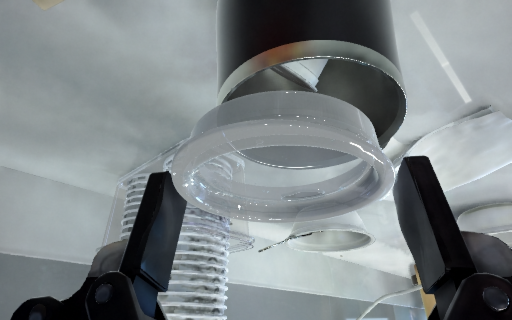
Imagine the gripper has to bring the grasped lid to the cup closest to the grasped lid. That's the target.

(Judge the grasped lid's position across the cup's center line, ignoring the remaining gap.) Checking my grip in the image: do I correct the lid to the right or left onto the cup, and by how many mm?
Right, 11.1 mm
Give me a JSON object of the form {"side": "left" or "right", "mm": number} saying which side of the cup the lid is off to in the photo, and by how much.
{"side": "left", "mm": 11.1}
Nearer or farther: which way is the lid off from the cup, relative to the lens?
Nearer
